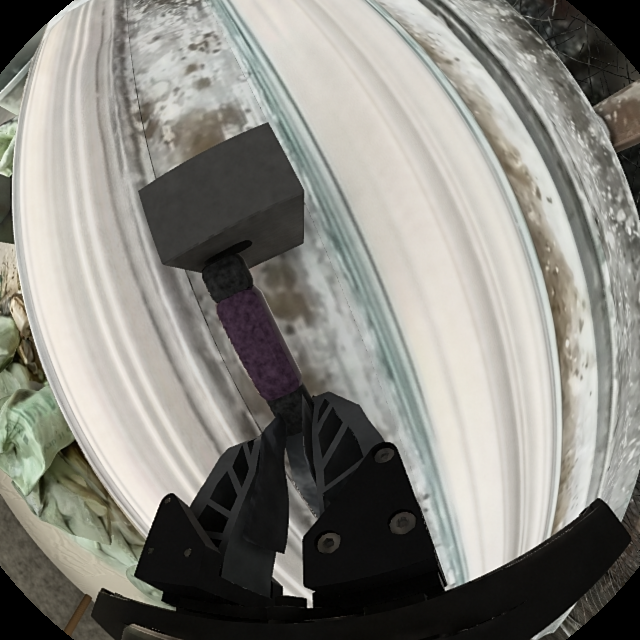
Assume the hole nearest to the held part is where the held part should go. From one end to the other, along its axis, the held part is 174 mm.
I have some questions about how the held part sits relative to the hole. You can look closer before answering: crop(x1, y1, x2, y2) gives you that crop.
crop(80, 210, 330, 460)
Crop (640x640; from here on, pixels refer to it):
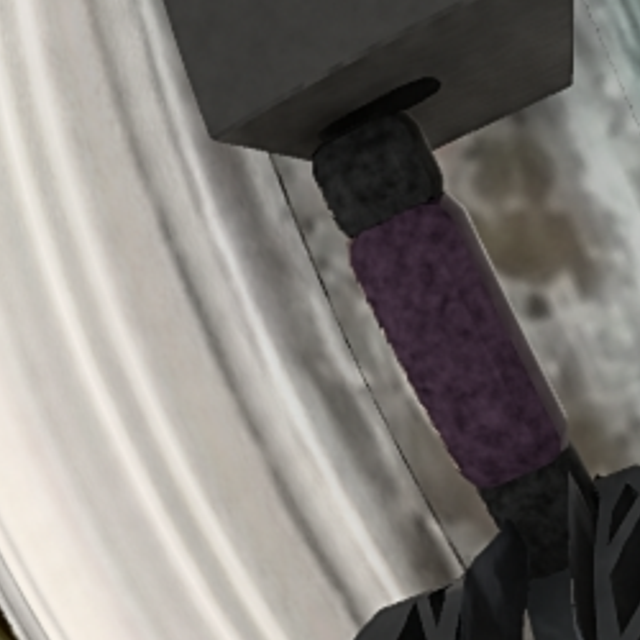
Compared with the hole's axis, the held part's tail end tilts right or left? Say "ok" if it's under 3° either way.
ok
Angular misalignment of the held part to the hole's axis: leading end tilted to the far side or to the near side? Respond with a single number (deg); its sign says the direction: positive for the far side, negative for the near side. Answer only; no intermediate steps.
-7
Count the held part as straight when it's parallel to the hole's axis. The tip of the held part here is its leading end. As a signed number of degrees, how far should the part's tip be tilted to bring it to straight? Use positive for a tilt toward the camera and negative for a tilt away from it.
-7°
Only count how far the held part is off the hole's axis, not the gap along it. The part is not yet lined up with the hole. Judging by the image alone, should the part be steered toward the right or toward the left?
Toward the right
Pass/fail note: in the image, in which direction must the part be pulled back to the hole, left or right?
Right
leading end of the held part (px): [355, 125]
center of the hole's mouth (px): [380, 110]
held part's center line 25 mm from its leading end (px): [423, 271]
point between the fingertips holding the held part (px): [544, 487]
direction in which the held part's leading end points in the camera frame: [-0.40, -0.89, -0.22]
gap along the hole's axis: 0.9 mm
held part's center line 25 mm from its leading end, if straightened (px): [422, 272]
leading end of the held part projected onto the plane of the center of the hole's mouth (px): [353, 120]
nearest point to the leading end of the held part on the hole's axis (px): [382, 115]
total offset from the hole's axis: 4.7 mm
